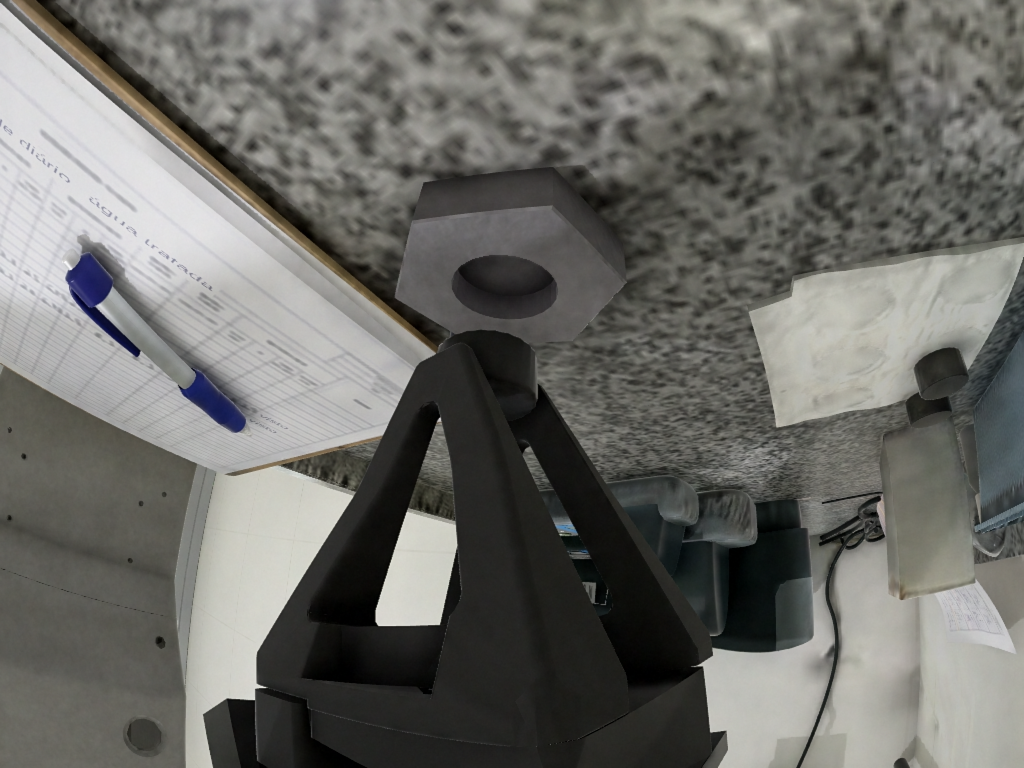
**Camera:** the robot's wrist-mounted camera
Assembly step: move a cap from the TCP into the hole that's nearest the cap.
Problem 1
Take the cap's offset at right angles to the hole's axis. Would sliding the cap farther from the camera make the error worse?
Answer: Yes
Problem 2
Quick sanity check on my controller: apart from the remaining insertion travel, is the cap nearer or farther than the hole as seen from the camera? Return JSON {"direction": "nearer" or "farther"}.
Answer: {"direction": "farther"}
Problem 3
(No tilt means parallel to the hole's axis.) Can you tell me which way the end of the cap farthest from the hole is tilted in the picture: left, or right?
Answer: Right
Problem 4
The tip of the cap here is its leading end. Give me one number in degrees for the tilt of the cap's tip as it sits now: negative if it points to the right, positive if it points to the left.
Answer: +2.6°
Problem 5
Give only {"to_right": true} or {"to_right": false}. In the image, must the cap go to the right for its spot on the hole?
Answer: {"to_right": true}
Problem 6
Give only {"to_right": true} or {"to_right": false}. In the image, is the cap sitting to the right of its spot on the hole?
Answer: {"to_right": false}
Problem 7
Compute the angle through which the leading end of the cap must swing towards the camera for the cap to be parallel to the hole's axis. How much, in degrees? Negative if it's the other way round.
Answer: 3.3
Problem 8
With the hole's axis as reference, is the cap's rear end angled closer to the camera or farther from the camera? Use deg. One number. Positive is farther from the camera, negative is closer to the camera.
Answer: -3.3
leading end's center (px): (486, 356)
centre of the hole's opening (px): (504, 289)
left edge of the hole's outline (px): (450, 284)
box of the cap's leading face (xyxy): [436, 327, 537, 380]
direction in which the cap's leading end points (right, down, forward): [0.02, -0.87, 0.48]
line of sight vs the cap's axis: 57.7°
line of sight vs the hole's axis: 52.6°
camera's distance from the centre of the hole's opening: 11.8 cm
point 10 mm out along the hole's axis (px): (501, 322)
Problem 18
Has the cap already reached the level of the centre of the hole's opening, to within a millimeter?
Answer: no
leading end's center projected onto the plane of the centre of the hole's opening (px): (492, 306)
